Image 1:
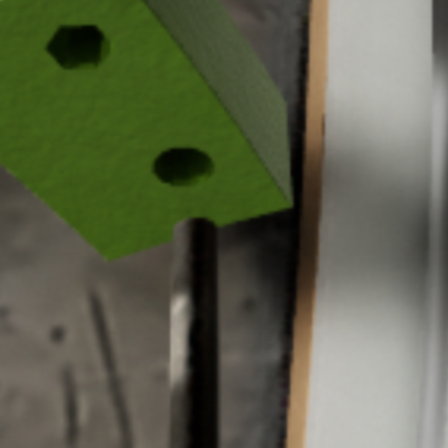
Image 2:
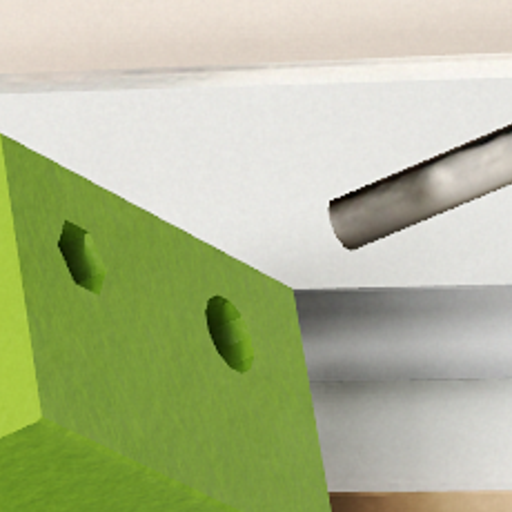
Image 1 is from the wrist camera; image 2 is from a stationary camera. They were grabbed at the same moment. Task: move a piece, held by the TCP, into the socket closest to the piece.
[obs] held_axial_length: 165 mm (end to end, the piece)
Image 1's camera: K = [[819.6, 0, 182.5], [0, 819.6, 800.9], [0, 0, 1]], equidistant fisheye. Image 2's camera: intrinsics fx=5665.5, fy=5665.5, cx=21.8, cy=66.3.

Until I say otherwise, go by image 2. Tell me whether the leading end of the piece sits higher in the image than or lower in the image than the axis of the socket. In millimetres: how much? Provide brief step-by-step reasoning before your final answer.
Leading end at (342, 224), socket at (229, 333)
Gap along the axis ≈ 21.1 mm
Pushed straight in, it lands at (203, 287)
Its miss has a component of 52.6 px toward the top of the picture
Scale that way ≈ 8.04 px/mm
Offset = 52.6 / 8.04 = 6.5 mm
So: Higher, 6.5 mm
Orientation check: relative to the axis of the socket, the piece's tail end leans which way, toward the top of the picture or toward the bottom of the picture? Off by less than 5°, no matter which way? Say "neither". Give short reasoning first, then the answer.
Leading end at (342, 224)
20 mm back along its center line: (481, 166)
If it were straight, that would be at (478, 163)
The difference has a component of 4.0 px toward the bottom of the picture
At about 8.27 px/mm, that's 4.0 / 8.27 = 0.5 mm
Its tail end leans asin(0.5 / 20) = 1° that way, so its leading end points toward the top of the picture
So: neither
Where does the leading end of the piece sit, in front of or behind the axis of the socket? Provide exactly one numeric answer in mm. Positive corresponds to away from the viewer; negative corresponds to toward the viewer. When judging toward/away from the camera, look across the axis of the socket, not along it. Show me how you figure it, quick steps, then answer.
Image 2: leading end at (342, 224), socket at (229, 333)
Image 1: leading end at (195, 230), socket at (183, 167)
Let g be the gap along the axis, d the offset away from image 2's camera, and s the offset downward in image 2
s ≈ -6.5 mm
In image 2 it looks 18.1 mm out along the axis: 0.89 g + 0.46 d = 18.1
In image 1 it looks 2.2 mm across the axis (right is positive): 0.86 d - 0.51 s = 2.2
Solving: g = 21.0 mm, d = -1.3 mm
So: -1.3
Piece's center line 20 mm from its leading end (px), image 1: (194, 335)
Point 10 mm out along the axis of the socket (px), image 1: (181, 206)
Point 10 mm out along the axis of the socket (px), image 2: (295, 304)
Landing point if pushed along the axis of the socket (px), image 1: (197, 142)
